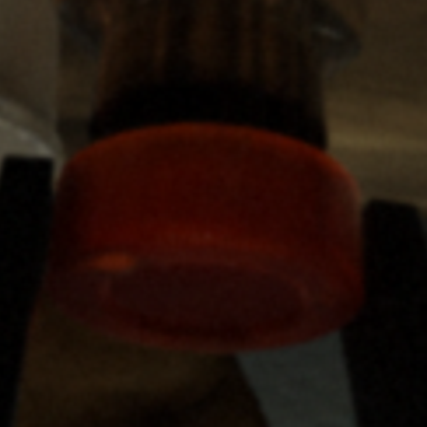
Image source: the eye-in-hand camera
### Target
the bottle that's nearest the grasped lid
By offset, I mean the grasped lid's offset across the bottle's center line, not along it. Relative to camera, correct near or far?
Far
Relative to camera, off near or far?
Near
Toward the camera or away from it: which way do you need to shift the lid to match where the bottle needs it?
Away
